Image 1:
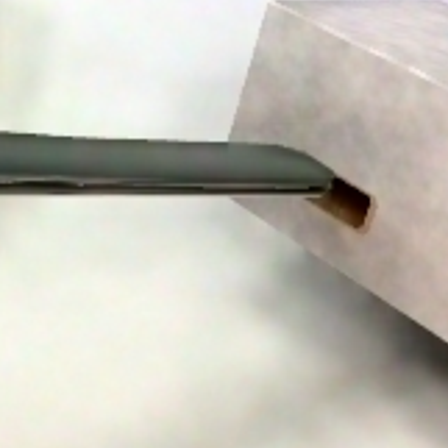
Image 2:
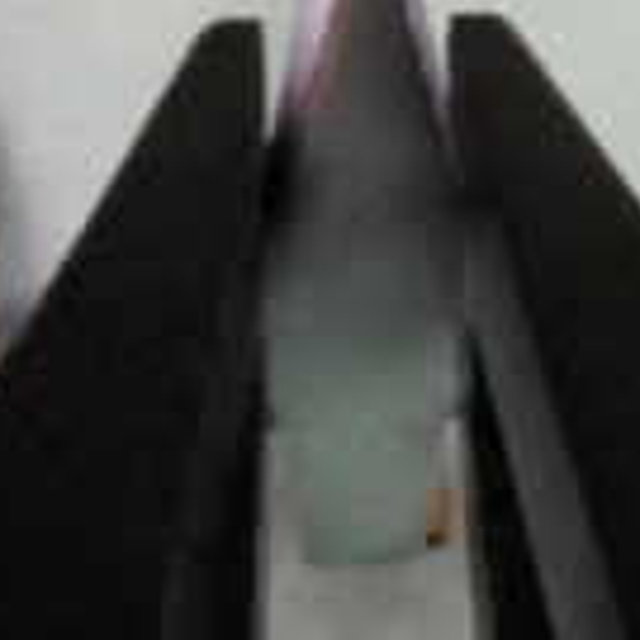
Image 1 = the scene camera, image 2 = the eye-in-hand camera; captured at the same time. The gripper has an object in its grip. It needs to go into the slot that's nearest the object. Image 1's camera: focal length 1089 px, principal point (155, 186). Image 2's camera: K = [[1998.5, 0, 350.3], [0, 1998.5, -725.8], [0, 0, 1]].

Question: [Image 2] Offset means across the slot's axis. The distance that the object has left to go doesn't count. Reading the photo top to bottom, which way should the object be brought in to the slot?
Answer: Toward the top
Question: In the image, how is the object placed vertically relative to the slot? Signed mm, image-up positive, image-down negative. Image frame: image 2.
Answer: -2.8 mm
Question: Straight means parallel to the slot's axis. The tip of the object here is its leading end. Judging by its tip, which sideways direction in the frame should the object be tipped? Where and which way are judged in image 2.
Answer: Right
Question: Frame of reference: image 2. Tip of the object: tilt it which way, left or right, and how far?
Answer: 15° to the right
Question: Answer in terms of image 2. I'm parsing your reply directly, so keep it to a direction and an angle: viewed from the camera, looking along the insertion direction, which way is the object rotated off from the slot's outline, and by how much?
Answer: counterclockwise 4°
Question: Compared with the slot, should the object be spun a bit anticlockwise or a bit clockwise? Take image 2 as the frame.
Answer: clockwise
